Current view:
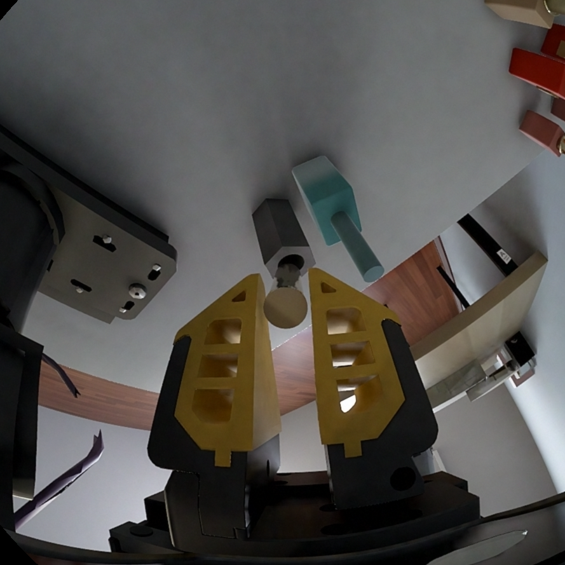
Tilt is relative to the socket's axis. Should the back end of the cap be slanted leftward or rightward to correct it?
It should be slanted rightward.

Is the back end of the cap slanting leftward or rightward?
It slants leftward.

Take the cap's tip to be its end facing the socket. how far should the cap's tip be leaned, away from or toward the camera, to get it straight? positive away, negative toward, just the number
-36°

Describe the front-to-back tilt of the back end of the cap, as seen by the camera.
Leaning toward the camera

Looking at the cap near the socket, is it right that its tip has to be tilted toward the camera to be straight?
Yes

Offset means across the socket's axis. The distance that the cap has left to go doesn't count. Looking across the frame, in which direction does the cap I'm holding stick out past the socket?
To the left.

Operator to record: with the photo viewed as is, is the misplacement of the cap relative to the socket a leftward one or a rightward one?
Leftward
